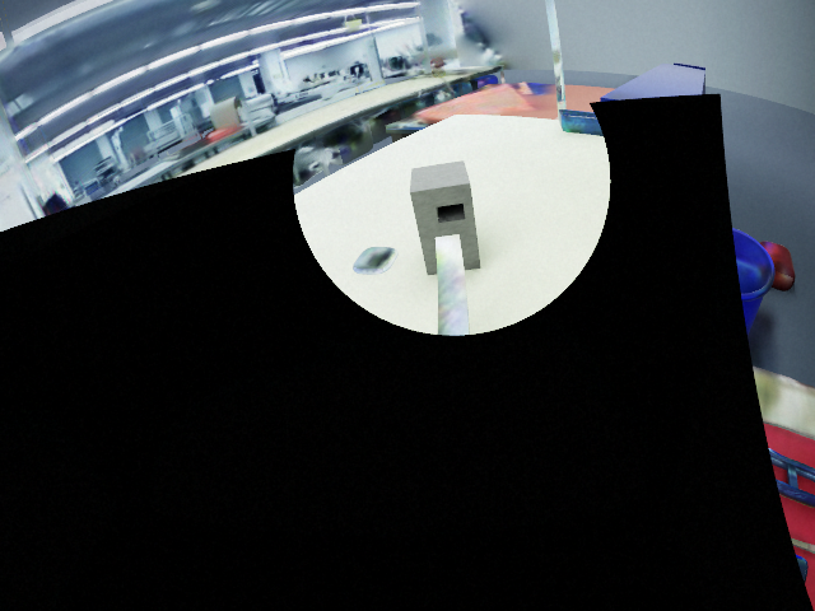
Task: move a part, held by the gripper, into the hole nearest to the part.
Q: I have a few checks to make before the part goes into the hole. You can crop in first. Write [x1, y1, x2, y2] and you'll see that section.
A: [370, 170, 530, 330]
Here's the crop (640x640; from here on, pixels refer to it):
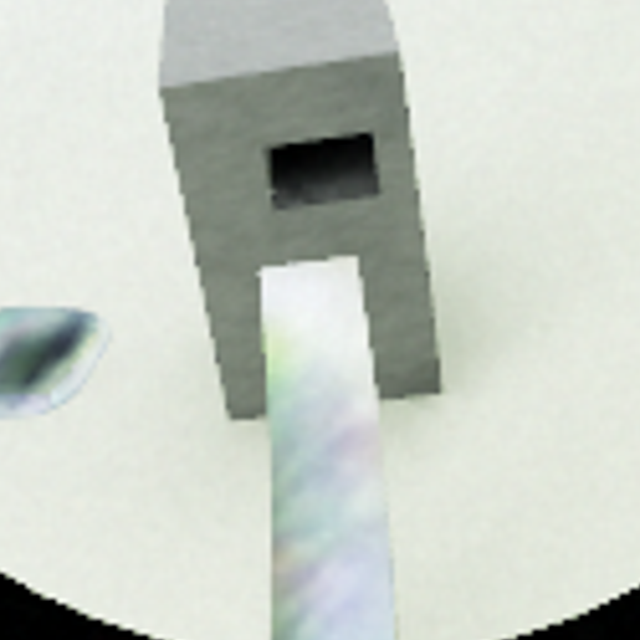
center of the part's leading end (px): (310, 283)
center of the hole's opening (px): (322, 171)
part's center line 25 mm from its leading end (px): (321, 382)
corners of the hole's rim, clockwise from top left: (262, 147), (372, 131), (381, 195), (273, 211)
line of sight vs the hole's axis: 26°
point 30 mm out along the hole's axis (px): (332, 247)
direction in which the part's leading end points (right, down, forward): [0.02, -0.70, 0.71]
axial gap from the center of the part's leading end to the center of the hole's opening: 51.4 mm
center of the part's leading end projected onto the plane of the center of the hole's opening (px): (297, 146)
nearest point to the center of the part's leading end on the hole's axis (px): (340, 311)
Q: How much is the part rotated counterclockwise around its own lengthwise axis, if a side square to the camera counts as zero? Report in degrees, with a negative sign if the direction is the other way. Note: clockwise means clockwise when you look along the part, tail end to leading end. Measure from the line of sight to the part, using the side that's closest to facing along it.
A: 2
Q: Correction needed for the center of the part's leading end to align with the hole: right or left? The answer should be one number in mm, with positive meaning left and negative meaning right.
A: -4.1
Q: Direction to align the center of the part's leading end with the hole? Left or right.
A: right
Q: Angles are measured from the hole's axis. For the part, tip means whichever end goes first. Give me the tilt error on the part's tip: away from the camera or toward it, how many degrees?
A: Toward the camera, 6°
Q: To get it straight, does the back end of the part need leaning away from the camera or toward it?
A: Toward the camera
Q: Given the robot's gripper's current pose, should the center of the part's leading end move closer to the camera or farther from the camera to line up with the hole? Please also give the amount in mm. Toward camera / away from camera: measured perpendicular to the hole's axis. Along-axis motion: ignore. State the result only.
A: 5.7 mm farther
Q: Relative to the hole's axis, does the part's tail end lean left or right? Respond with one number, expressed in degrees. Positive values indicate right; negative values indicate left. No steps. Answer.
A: 0
